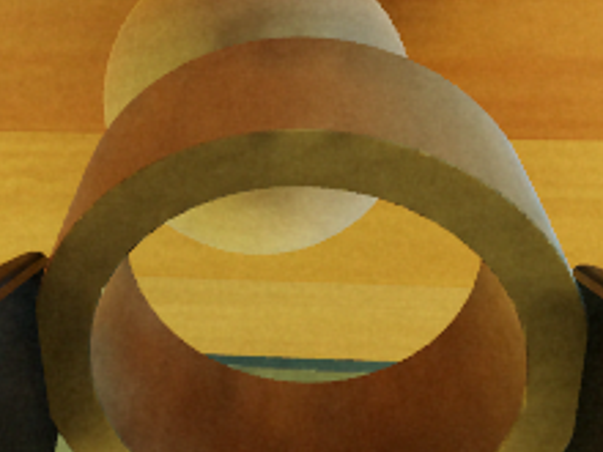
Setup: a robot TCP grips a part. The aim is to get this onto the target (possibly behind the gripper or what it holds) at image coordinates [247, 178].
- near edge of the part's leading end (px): (316, 36)
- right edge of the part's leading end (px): (533, 262)
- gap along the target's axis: 18.5 mm
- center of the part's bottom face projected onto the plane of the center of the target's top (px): (301, 142)
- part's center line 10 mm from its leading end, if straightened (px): (300, 321)

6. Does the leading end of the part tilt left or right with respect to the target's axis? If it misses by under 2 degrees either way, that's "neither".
neither

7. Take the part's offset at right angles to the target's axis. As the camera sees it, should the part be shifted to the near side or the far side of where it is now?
the far side

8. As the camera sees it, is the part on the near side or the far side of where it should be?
the near side

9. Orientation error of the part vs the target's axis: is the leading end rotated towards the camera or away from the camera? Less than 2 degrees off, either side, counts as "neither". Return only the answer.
neither

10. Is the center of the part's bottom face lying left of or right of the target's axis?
right

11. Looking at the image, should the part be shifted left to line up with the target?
Yes
